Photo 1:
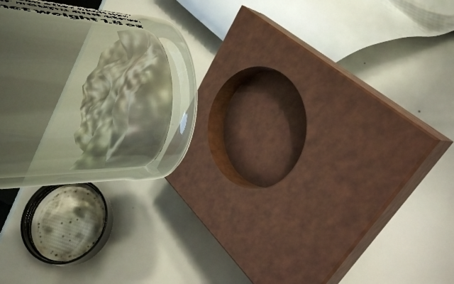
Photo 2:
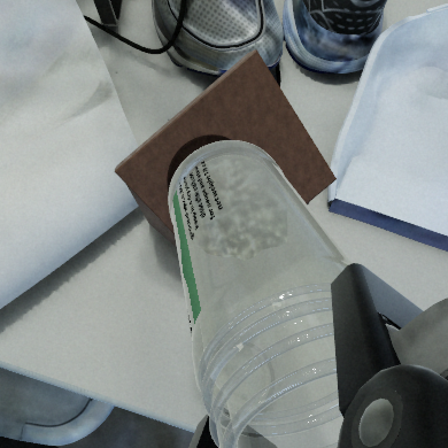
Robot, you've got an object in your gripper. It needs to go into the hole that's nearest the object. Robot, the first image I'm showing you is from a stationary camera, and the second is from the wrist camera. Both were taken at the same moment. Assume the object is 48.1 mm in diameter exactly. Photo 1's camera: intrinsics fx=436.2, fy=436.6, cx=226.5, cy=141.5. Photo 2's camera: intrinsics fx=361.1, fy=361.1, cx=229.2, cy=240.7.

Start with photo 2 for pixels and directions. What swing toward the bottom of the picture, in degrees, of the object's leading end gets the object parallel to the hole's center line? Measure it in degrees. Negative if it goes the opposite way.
14
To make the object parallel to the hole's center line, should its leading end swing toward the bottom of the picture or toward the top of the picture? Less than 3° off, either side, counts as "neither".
Down
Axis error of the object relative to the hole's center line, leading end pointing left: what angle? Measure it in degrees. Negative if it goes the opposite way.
-1
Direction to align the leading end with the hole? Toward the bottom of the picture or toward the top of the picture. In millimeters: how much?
5.1 mm down
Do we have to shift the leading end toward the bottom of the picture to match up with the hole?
Yes
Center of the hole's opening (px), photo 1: (252, 127)
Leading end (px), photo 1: (157, 99)
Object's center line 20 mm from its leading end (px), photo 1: (93, 97)
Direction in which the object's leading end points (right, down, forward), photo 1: [0.81, -0.02, 0.59]
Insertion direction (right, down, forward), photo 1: [0.64, 0.03, 0.76]
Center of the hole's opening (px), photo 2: (211, 180)
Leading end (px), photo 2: (225, 195)
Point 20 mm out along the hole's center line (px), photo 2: (219, 188)
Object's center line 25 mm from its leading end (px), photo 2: (239, 227)
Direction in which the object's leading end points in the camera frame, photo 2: [-0.21, -0.57, 0.80]
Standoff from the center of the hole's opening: 53.6 mm
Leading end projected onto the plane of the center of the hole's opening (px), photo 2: (204, 171)
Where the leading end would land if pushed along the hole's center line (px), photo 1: (260, 113)
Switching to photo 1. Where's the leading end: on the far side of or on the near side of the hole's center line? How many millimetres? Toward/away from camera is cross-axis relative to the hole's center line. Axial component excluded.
3.1 mm to the near side
